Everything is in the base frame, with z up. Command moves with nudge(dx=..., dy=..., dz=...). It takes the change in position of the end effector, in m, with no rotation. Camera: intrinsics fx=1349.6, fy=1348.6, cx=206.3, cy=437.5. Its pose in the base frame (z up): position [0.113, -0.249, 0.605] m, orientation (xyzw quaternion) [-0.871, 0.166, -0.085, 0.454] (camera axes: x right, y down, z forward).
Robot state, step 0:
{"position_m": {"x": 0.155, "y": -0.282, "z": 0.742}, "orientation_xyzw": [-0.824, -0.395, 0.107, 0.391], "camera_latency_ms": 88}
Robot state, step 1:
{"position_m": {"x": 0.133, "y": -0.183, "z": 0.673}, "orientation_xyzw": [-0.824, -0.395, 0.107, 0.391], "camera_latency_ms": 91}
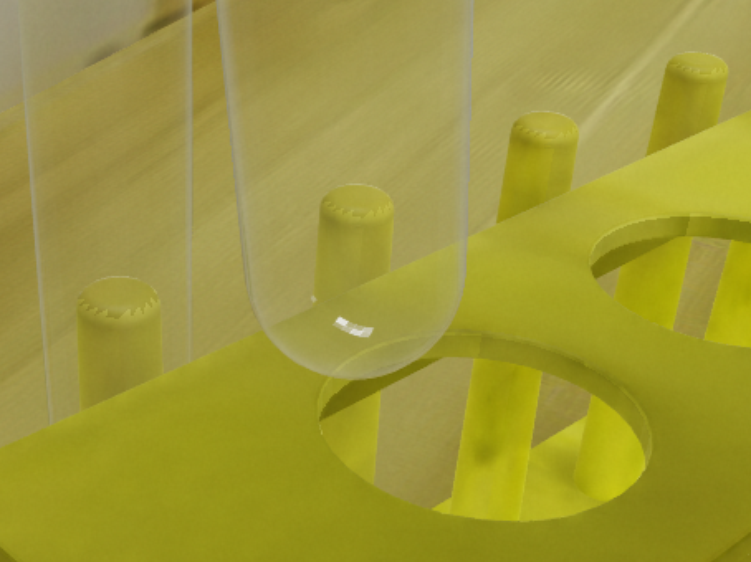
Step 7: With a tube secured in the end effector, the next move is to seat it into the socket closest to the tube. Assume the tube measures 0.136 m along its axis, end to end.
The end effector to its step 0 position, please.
nudge(dx=0.022, dy=-0.099, dz=0.069)

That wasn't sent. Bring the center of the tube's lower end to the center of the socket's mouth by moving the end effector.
nudge(dx=0.008, dy=-0.004, dz=-0.005)

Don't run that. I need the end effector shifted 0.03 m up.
nudge(dx=0.000, dy=0.000, dz=0.030)
